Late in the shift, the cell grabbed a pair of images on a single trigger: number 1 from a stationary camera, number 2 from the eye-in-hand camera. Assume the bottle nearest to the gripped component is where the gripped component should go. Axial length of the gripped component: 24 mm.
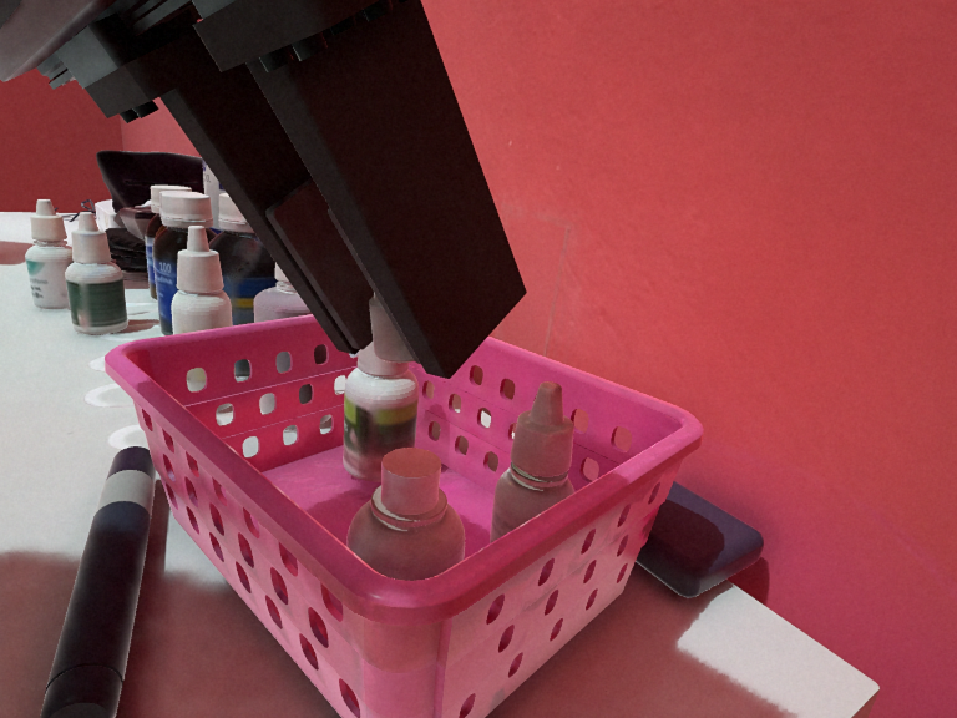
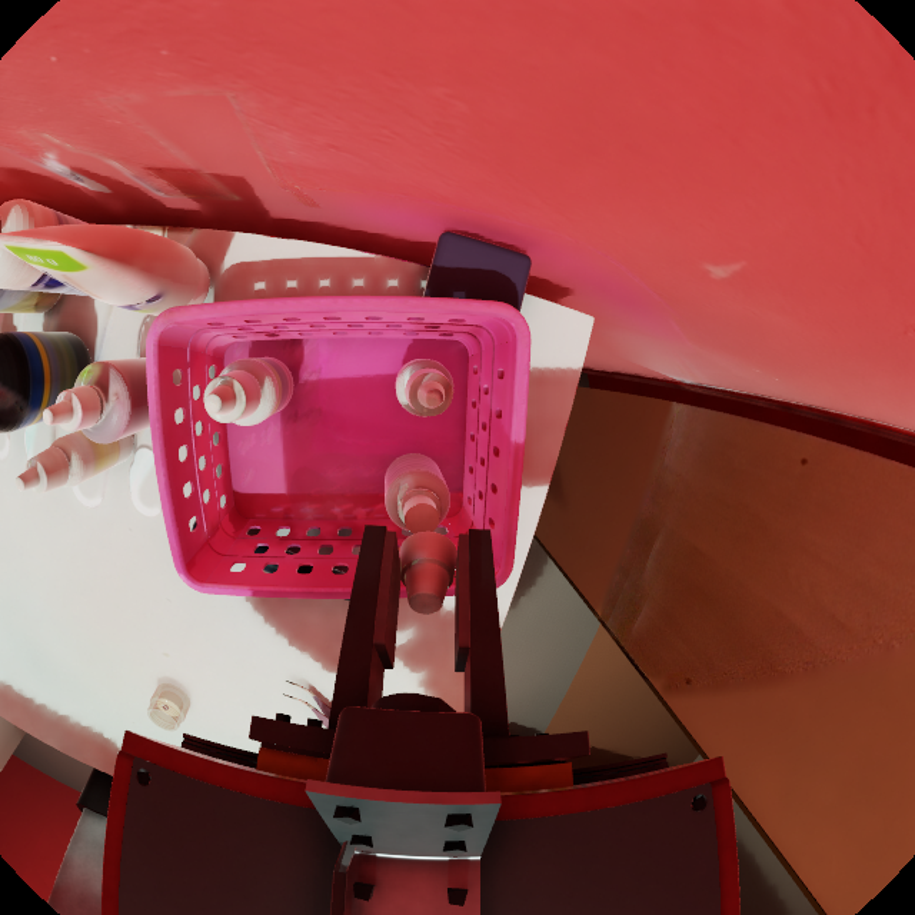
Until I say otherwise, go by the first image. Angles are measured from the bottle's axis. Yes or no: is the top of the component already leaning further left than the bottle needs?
yes
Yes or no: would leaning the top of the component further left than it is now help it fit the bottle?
no
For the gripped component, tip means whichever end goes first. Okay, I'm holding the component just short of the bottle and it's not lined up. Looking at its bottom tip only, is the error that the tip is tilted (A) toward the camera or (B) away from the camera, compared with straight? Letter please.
B
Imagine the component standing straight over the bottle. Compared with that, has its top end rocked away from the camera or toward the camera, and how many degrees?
Toward the camera, 2.5 degrees.
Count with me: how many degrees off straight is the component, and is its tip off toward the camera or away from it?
2.5 degrees, away from the camera.
